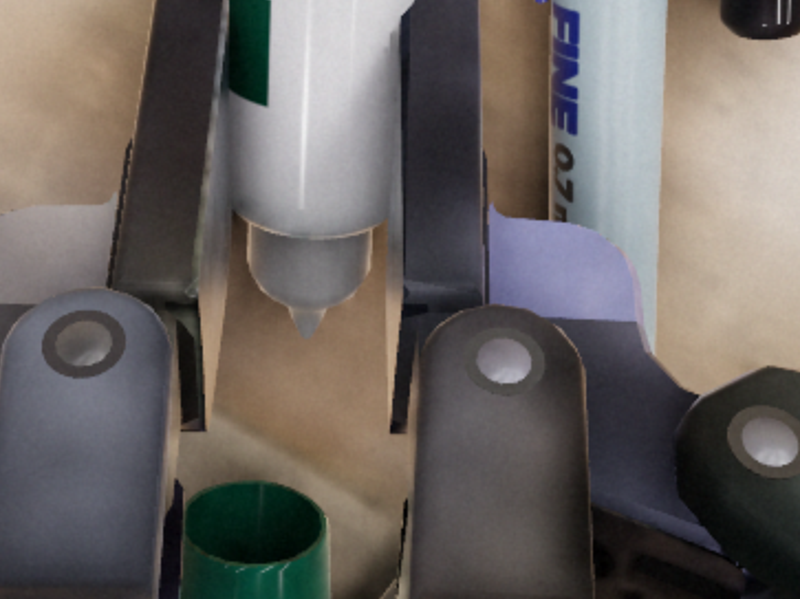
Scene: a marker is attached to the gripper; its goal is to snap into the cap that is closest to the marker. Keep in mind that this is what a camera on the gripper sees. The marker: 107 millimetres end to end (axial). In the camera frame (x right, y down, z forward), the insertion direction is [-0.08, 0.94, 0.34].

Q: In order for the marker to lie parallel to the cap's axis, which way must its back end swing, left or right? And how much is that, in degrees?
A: right, 1 degree
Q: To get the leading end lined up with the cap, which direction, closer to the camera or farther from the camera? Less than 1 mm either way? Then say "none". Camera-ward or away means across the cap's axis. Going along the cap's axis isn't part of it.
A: closer
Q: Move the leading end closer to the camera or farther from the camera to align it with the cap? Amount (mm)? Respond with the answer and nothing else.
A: closer, 2.9 mm
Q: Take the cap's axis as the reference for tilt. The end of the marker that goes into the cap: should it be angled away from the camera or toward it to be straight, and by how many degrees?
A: Toward the camera, 5°
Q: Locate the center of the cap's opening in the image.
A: (252, 522)
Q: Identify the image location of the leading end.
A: (306, 335)
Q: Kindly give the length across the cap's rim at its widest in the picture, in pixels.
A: 138 px
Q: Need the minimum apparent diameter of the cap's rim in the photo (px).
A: 81 px
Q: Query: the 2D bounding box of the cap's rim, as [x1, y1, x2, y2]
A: [183, 483, 321, 564]
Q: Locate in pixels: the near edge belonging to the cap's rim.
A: (248, 565)
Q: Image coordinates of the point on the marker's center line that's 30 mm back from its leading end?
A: (322, 58)
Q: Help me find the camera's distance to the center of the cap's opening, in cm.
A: 17.3 cm
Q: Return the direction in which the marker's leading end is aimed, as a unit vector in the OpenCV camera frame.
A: [-0.07, 0.90, 0.42]
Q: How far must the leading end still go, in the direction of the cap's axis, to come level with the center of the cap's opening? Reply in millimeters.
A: 20.1 mm
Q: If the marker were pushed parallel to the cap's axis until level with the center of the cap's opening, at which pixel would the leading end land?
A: (293, 508)
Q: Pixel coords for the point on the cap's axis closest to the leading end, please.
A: (263, 347)
